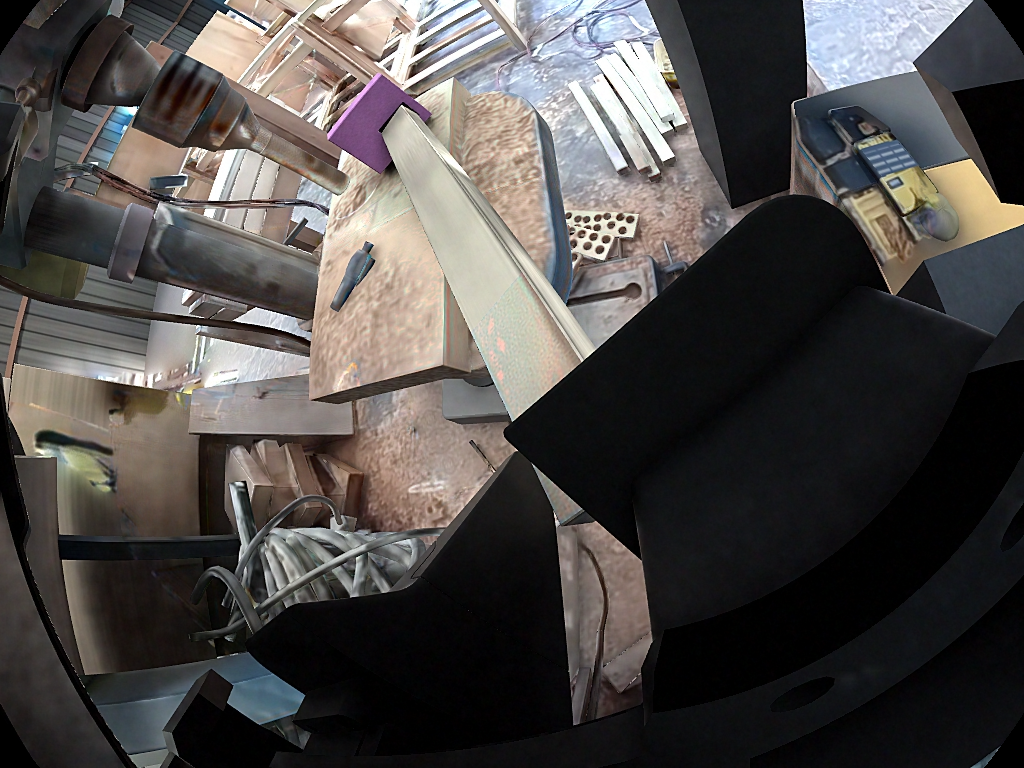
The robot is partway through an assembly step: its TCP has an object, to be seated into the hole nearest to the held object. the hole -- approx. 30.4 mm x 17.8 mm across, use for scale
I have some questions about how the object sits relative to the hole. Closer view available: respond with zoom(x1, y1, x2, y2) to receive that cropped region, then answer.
zoom(360, 80, 460, 180)
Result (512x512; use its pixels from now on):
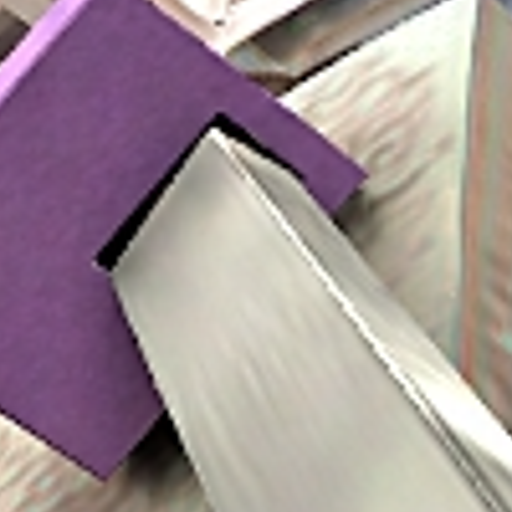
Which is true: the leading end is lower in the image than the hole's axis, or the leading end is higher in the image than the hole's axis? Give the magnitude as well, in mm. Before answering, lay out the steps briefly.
Leading end at [199, 223], hole at [198, 219]
Gap along the axis ≈ 3.0 mm
Pushed straight in, it lands at [195, 220]
Its miss has a component of 1.3 px toward the bottom of the picture
Scale that way ≈ 6.09 px/mm
Offset = 1.3 / 6.09 = 0.2 mm
=> lower, 0.2 mm
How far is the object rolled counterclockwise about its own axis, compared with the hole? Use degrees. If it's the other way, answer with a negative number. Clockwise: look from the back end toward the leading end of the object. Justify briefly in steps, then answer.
Across its leading end, its midline runs from [147, 297] to [251, 149]
Matched to the hole, that would run from [138, 292] to [260, 155]
So it's rolled about 7° counterclockwise
=> 7
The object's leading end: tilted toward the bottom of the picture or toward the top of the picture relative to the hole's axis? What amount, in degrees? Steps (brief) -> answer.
Leading end at [199, 223]
50 mm back along its center line: [255, 313]
If it were straight, that would be at [263, 286]
The difference has a component of 26.3 px toward the bottom of the picture
At about 7.05 px/mm, that's 26.3 / 7.05 = 3.7 mm
Its back end leans asin(3.7 / 50) = 4° that way, so its leading end points toward the top of the picture
=> up, 4 degrees
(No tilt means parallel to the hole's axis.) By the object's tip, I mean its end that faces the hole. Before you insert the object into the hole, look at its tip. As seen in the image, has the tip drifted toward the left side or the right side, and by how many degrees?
The right side, 2 degrees
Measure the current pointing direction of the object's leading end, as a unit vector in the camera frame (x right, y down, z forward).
[-0.37, -0.74, 0.56]
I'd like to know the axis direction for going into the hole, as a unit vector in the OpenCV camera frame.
[-0.39, -0.68, 0.61]
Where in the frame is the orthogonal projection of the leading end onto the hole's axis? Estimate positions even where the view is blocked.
[201, 222]
